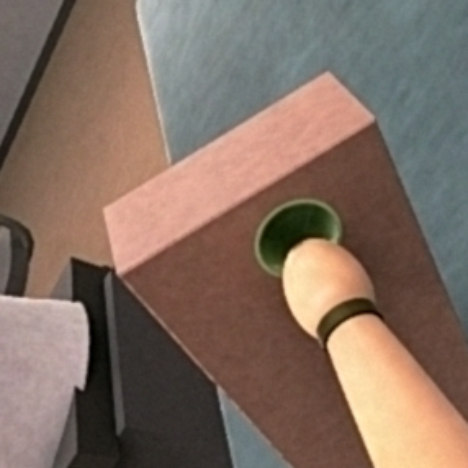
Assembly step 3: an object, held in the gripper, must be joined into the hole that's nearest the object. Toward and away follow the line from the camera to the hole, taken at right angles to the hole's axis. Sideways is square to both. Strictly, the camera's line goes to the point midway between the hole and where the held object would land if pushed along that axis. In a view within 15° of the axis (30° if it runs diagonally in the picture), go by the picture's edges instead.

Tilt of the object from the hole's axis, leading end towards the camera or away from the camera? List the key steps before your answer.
If it were straight, the object would be seen about 37° from end-on
It's seen about 49° from end-on
Its tail end leans 49 - 37 = 12° away from the camera, so its leading end points towards the camera
Answer: Towards

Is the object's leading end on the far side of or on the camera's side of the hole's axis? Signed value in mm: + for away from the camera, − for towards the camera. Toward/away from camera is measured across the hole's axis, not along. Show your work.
Leading end at [303, 249], hole at [299, 240]
Gap along the axis ≈ 0.6 mm
Pushed straight in, it lands at [302, 247]
Its miss has a component of 8.2 px away from the camera
Scale that way ≈ 4.6 px/mm
Offset = 8.2 / 4.6 = 1.8 mm
Answer: 1.8
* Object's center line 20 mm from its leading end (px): [352, 331]
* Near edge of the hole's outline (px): [280, 209]
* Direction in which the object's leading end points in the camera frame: [-0.41, -0.72, 0.55]
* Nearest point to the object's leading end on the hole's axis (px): [300, 242]
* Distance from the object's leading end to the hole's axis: 1.8 mm
